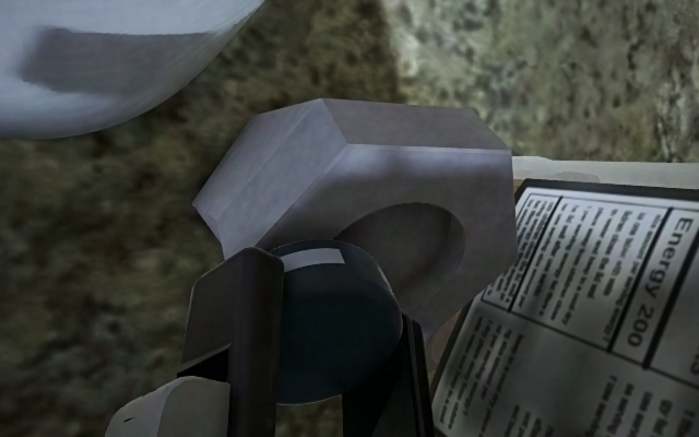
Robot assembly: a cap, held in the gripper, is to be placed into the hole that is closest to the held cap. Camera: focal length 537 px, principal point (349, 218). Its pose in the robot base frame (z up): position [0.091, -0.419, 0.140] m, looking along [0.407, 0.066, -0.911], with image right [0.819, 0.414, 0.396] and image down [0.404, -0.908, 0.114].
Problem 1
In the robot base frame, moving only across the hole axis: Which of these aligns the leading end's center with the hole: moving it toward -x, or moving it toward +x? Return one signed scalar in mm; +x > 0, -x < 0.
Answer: 17.8
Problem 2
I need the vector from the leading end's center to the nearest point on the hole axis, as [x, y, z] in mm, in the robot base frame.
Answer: [17.8, 13.9, 3.5]
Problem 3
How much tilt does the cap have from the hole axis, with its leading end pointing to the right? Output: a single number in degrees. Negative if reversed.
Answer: 0.6
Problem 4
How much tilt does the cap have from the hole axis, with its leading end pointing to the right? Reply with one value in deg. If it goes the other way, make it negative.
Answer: 0.6
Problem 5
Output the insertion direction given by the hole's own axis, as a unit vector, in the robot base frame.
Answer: [-0.22, 0.49, -0.84]
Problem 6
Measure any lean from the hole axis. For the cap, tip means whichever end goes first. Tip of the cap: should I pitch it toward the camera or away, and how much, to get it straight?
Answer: Toward, 3.7°
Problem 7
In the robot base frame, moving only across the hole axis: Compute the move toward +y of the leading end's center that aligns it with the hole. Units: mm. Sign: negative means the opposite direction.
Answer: 13.9
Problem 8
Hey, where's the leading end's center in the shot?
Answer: (304, 304)
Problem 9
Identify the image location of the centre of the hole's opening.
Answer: (390, 267)
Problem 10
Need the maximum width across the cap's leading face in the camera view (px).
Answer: 170
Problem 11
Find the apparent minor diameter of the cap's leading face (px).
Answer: 115
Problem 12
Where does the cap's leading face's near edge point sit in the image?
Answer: (274, 247)
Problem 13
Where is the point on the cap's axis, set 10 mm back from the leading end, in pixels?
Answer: (314, 337)
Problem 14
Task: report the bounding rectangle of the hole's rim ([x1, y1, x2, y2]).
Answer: [311, 202, 465, 322]
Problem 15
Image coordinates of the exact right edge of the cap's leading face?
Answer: (381, 271)
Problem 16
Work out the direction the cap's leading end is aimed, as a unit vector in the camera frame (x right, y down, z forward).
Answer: [-0.28, -0.59, 0.76]
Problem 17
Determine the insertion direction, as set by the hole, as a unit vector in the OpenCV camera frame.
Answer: [-0.31, -0.63, 0.71]
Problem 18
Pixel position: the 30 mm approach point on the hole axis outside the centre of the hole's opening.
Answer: (443, 369)
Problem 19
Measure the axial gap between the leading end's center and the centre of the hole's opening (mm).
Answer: 4.2
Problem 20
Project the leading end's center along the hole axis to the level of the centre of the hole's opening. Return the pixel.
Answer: (300, 291)
